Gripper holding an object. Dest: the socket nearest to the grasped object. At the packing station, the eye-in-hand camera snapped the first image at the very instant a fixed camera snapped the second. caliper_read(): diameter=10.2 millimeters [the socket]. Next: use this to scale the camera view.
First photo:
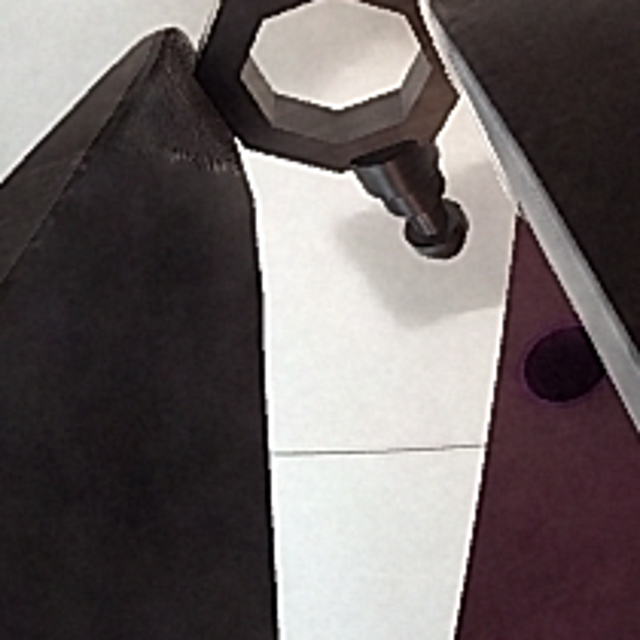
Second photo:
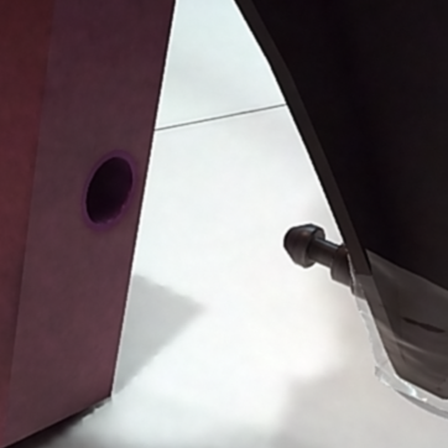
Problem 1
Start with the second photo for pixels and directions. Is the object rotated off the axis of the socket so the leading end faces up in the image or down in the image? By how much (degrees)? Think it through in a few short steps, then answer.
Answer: Leading end at (287, 237)
10 mm back along its center line: (350, 263)
If it were straight, that would be at (351, 263)
The difference has a component of 0.7 px down in the image
At about 7.51 px/mm, that's 0.7 / 7.51 = 0.1 mm
Its rear end leans asin(0.1 / 10) = 1° that way, so its leading end points up in the image
=> 1 deg up
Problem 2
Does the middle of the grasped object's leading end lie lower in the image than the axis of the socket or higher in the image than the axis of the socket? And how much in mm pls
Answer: 3.5 mm higher
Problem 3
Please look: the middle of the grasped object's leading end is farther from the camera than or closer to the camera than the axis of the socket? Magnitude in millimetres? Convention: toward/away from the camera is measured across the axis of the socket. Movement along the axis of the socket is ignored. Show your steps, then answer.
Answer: The second photo: leading end at (287, 237), socket at (109, 191)
The first photo: leading end at (448, 248), socket at (566, 363)
Let g be the gap along the axis, d the offset away from the second photo's camera, and s the offset downward in the second photo
s ≈ -3.5 mm
In the second photo it looks 24.1 mm out along the axis: 0.82 g + 0.57 d + 0.01 s = 24.1
In the first photo it looks -4.3 mm across the axis (right is positive): -0.65 d + 0.76 s = -4.3
Solving: g = 27.7 mm, d = 2.5 mm
=> 2.5 mm farther
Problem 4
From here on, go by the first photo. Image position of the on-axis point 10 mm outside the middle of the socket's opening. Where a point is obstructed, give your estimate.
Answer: (540, 319)
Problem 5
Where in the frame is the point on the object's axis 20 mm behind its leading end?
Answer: (365, 107)
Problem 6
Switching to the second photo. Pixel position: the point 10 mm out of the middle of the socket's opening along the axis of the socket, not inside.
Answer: (166, 214)
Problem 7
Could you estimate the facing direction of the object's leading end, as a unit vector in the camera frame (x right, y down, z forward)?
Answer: [-0.86, -0.39, 0.33]
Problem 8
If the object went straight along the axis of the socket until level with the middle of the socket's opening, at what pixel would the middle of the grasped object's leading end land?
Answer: (127, 172)
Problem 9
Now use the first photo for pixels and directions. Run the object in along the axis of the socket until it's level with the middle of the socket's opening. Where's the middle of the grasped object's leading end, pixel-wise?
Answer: (534, 383)
